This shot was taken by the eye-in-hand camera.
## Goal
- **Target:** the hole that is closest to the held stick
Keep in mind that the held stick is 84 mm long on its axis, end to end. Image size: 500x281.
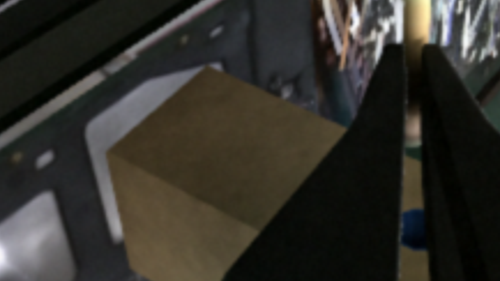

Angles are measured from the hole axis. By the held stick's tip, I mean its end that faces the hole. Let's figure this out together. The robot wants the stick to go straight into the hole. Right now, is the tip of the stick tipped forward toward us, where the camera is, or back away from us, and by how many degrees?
Forward toward us, 6 degrees.
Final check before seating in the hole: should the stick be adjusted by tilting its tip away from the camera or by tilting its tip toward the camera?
It should be adjusted by tilting its tip 6° away from the camera.
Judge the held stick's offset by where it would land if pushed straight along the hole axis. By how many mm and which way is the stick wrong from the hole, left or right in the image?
3 mm left
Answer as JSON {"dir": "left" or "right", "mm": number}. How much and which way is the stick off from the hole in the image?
{"dir": "left", "mm": 3}
